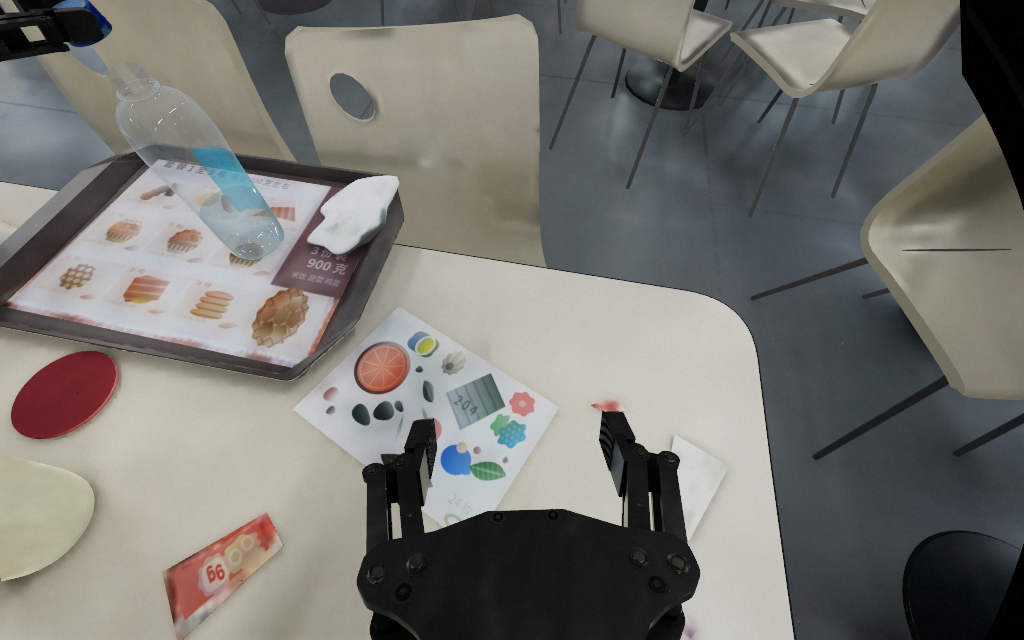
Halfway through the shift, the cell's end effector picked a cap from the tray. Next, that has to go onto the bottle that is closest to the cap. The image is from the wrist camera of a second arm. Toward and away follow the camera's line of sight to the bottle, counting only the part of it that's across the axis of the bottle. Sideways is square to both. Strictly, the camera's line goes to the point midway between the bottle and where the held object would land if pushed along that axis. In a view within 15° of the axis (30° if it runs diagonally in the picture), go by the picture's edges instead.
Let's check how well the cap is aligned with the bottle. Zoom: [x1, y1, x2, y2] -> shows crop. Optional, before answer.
[40, 0, 170, 130]
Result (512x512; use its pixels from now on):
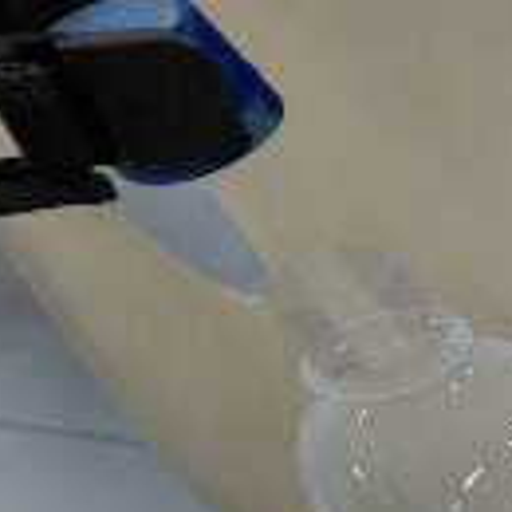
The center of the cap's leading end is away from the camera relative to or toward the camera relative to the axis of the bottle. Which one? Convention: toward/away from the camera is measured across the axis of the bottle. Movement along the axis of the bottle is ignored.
away
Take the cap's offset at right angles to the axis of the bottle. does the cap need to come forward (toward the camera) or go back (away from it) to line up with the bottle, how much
forward, 6.5 mm
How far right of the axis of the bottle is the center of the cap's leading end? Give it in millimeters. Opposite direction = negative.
-2.0
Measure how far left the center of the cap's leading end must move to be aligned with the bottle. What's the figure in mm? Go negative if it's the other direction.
-2.0
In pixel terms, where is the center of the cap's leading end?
(202, 137)
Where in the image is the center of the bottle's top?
(326, 275)
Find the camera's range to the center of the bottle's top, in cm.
48.3 cm
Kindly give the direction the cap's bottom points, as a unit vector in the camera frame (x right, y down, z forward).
[0.08, 0.43, 0.90]
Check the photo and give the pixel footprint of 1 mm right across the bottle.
5.6
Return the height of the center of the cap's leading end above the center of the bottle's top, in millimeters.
23.1
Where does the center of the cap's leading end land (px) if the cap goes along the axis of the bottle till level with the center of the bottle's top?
(305, 265)
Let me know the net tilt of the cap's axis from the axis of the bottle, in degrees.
7.4
